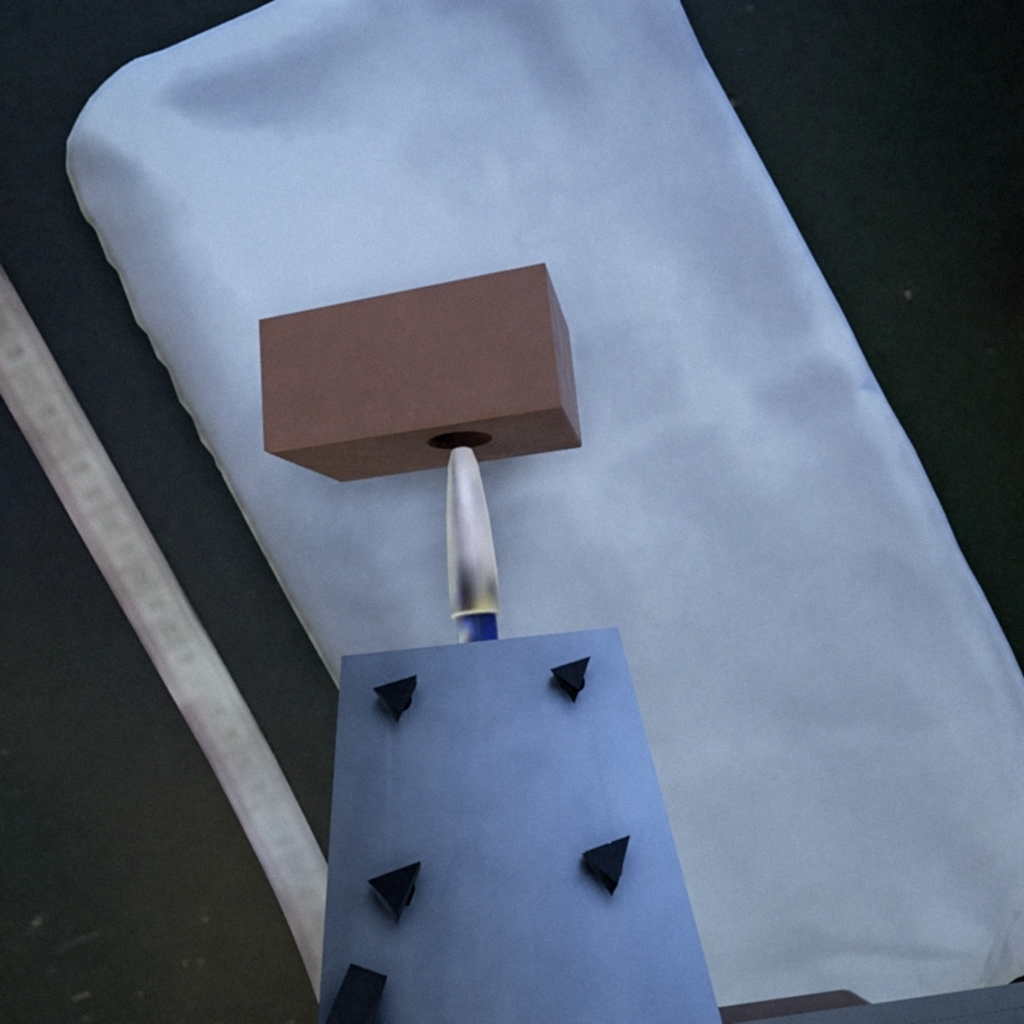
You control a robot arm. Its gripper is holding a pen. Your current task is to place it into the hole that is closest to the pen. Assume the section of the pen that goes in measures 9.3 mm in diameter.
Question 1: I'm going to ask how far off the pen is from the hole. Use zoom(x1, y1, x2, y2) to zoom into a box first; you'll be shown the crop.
zoom(370, 420, 570, 620)
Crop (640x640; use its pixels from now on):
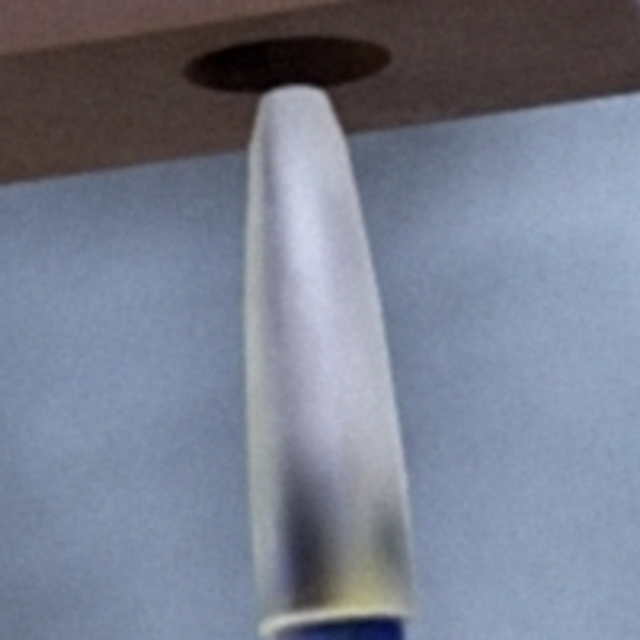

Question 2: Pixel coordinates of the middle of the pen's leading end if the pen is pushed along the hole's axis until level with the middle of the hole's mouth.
(291, 72)

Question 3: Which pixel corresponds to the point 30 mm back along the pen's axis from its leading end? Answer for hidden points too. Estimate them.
(331, 532)

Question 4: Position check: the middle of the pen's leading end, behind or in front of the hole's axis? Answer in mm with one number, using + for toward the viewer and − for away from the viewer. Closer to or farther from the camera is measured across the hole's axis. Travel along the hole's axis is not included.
-2

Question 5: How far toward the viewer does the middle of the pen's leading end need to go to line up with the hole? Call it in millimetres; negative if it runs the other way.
2

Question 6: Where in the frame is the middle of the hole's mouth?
(287, 66)

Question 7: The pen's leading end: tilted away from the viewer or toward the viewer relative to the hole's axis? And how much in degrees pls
Away, 8°

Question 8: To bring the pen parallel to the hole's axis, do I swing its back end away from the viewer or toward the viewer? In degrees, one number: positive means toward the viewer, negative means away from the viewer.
-8

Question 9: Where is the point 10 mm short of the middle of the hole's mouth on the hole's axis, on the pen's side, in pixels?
(300, 213)

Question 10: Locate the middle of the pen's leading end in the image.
(292, 93)

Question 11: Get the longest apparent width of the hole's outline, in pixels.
210 px

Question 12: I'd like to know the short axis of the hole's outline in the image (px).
55 px

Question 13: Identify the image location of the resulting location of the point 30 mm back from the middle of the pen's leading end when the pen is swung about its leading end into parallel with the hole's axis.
(331, 540)

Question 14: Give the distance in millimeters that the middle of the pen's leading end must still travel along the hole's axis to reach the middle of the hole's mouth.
1 mm

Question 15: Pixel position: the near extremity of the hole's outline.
(284, 37)
